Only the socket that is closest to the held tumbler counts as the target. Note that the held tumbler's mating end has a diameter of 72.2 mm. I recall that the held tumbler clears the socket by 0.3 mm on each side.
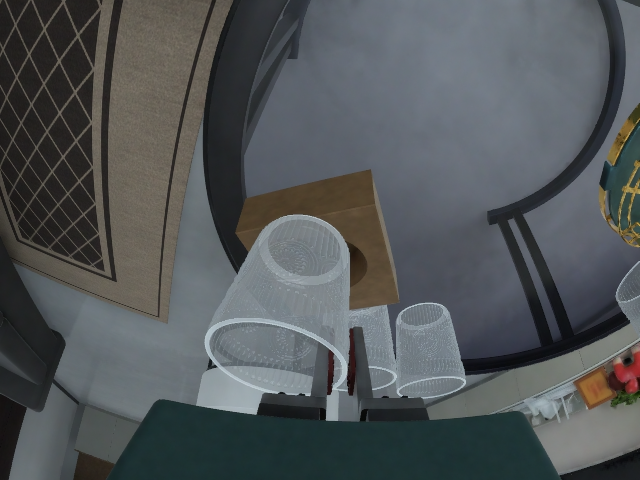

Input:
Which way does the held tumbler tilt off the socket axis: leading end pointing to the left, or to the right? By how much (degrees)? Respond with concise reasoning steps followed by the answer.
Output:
Leading end at (303, 249)
50 mm back along its center line: (290, 300)
If it were straight, that would be at (298, 308)
The difference has a component of 7.9 px to the left
At about 1.58 px/mm, that's 7.9 / 1.58 = 5.0 mm
Its tail end leans asin(5.0 / 50) = 6° that way, so its leading end points to the right
Answer: 6 degrees right
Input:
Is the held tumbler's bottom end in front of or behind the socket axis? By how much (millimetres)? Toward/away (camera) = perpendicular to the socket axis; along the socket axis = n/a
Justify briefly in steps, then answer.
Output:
Leading end at (303, 249), socket at (322, 267)
Gap along the axis ≈ 5.0 mm
Pushed straight in, it lands at (304, 244)
Its miss has a component of 21.4 px toward the viewer
Scale that way ≈ 0.83 px/mm
Offset = 21.4 / 0.83 = 25.8 mm
Answer: 25.8 mm in front
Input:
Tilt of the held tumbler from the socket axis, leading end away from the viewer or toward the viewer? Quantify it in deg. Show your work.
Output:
If it were straight, the held tumbler would be seen about 49° from end-on
It's seen about 41° from end-on
Its tail end leans 49 - 41 = 8° toward the viewer, so its leading end points away from the viewer
Answer: 8 degrees away
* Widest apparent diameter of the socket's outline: 91 px
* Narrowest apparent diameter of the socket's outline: 56 px
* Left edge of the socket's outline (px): (276, 264)
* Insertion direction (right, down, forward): [0.04, -0.73, 0.68]
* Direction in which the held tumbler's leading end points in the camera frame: [0.13, -0.62, 0.78]
